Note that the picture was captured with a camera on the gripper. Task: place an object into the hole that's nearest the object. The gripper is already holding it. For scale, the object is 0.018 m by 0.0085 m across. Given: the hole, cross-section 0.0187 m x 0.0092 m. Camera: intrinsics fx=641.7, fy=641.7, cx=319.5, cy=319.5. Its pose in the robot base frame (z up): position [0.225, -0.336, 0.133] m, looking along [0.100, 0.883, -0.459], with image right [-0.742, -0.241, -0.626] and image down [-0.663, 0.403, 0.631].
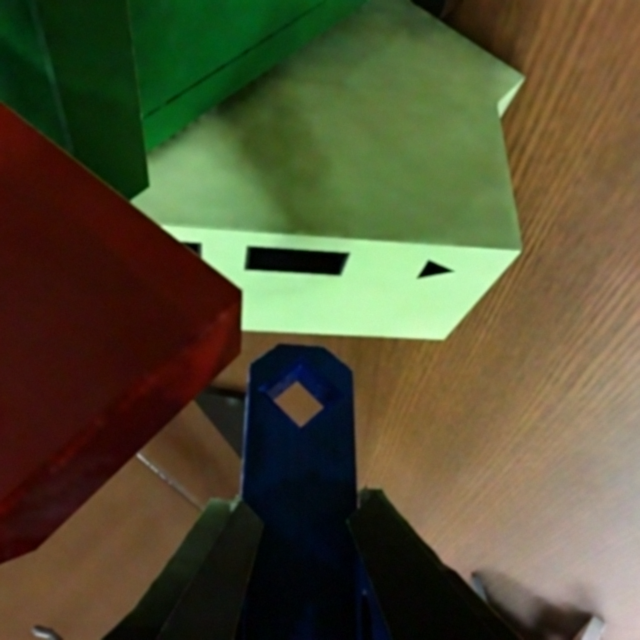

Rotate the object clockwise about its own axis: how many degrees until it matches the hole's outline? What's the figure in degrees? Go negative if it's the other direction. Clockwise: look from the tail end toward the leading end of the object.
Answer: 1
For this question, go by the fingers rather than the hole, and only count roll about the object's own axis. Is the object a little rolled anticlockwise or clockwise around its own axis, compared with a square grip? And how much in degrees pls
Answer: 7° clockwise
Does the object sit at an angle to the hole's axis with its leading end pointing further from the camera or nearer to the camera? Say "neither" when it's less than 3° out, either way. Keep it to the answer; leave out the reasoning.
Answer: Further
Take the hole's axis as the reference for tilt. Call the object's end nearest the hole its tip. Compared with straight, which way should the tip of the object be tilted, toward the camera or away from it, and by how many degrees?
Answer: Toward the camera, 9°
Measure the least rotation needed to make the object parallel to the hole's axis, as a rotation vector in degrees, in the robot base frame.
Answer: [-6, -3, -5]
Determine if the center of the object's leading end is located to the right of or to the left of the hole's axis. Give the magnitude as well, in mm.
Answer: 0.5 mm right
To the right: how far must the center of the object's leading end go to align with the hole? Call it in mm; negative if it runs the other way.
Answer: -0.5
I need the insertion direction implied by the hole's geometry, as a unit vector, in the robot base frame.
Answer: [0.66, 0.00, -0.75]
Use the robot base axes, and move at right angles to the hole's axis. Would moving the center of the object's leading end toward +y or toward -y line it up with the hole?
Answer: +y
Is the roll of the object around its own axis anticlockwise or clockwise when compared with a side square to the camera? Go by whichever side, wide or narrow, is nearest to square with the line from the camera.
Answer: Clockwise
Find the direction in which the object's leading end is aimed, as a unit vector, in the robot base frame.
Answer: [0.61, 0.14, -0.78]
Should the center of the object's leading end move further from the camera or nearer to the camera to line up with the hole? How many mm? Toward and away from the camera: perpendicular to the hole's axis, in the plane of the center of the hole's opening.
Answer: 3.3 mm further
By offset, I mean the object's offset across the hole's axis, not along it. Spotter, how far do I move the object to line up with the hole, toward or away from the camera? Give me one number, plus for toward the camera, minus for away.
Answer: -3.3 mm
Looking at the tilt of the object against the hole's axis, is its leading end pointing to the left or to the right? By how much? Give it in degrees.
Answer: 1° right
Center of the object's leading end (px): [299, 355]
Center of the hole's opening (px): [296, 261]
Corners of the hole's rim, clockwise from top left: [250, 246], [346, 253], [337, 275], [247, 269]
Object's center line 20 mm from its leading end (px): [297, 461]
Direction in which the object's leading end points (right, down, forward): [0.00, -0.84, 0.54]
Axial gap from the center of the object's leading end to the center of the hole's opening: 21.5 mm
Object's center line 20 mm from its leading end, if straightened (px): [300, 466]
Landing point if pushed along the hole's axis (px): [298, 253]
